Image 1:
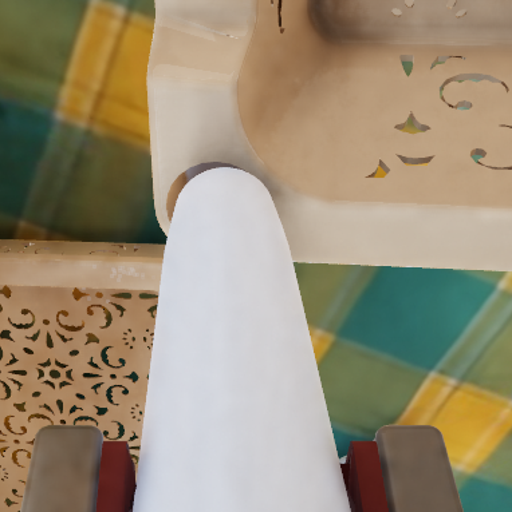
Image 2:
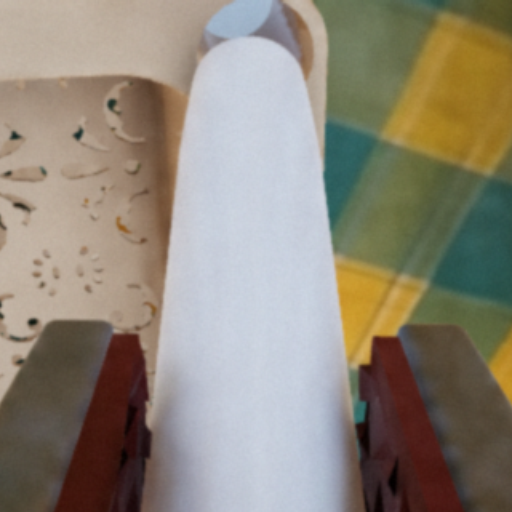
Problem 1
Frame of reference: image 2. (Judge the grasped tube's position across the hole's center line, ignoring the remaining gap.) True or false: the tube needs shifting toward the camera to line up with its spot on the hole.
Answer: True
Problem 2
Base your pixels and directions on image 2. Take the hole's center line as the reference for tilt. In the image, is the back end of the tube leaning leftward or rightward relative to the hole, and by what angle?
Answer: Leftward, 8°
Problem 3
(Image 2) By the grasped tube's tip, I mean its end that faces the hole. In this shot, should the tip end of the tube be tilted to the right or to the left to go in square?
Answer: It should be tilted to the left.
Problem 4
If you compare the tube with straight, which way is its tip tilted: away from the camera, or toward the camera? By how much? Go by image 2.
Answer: Toward the camera, 6 degrees
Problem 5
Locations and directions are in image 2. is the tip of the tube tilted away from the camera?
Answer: no
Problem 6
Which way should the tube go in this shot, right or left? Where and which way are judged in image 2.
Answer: It should go right.
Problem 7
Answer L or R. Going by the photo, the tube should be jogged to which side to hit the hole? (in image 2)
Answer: R
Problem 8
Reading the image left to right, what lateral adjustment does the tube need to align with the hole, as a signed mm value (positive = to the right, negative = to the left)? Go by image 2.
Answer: +2 mm
